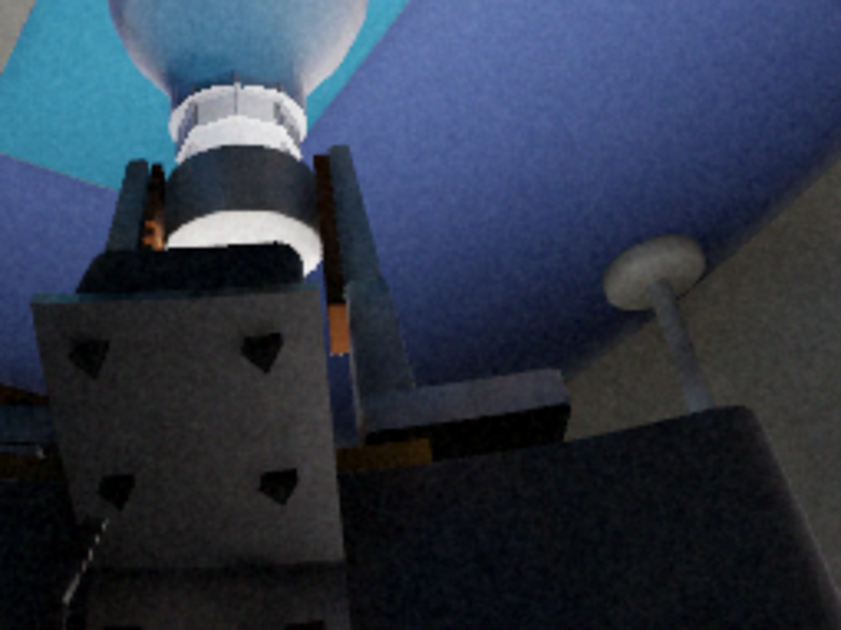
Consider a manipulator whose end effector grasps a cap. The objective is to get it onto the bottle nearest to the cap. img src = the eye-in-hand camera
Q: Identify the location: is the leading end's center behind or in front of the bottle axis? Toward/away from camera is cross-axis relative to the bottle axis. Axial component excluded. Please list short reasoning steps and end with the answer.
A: Leading end at [241, 188], bottle at [238, 158]
Gap along the axis ≈ 5.0 mm
Pushed straight on, it lands at [241, 168]
Its miss has a component of 10.8 px away from the viewer
Scale that way ≈ 3.21 px/mm
Offset = 10.8 / 3.21 = 3.4 mm
Answer: behind
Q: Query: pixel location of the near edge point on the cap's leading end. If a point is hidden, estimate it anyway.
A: [241, 139]
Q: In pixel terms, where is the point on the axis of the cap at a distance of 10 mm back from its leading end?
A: [242, 229]
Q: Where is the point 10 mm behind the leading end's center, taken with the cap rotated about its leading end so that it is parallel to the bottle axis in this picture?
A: [242, 228]
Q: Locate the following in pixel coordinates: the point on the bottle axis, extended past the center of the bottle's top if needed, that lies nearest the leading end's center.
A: [239, 177]
